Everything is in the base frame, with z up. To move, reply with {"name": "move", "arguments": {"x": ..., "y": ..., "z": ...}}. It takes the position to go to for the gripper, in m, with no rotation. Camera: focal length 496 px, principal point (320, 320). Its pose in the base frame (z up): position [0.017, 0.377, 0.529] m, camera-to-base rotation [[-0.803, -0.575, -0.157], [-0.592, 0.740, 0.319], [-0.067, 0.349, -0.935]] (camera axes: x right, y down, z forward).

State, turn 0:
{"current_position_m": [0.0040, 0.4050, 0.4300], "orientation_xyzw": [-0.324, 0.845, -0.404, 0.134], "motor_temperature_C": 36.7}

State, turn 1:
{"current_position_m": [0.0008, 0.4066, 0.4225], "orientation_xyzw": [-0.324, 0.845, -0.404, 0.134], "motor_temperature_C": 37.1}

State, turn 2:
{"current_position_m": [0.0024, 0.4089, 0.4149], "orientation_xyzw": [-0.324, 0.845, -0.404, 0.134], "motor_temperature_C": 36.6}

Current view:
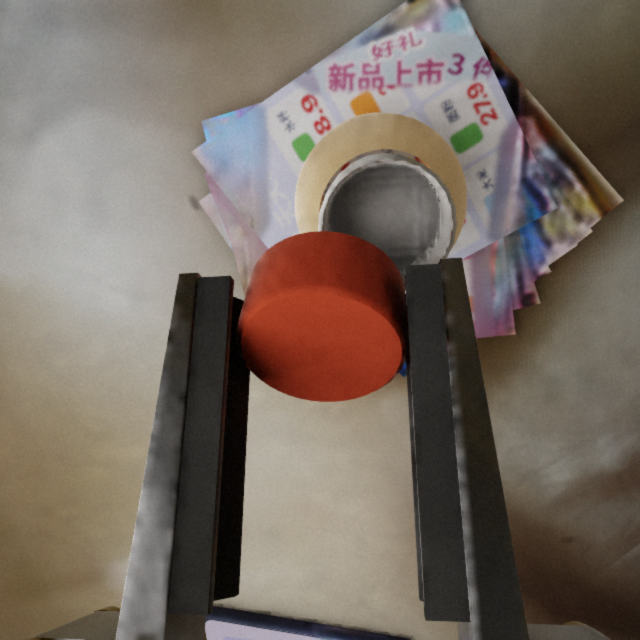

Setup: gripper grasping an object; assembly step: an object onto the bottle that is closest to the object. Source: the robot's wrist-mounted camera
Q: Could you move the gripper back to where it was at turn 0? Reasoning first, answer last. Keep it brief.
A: Now at [0.0024, 0.4089, 0.4149]
Move by [0.0016, -0.0039, 0.0151]
x: 0.0024 + 0.0016 = 0.0040
y: 0.4089 - 0.0039 = 0.4050
z: 0.4149 + 0.0151 = 0.4300
So: {"name": "move", "arguments": {"x": 0.0040, "y": 0.4050, "z": 0.4300}}
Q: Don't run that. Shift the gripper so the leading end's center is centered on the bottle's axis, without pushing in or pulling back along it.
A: {"name": "move", "arguments": {"x": -0.0002, "y": 0.3868, "z": 0.4149}}
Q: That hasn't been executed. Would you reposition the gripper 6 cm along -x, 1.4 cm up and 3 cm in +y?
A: {"name": "move", "arguments": {"x": -0.0576, "y": 0.4389, "z": 0.4289}}
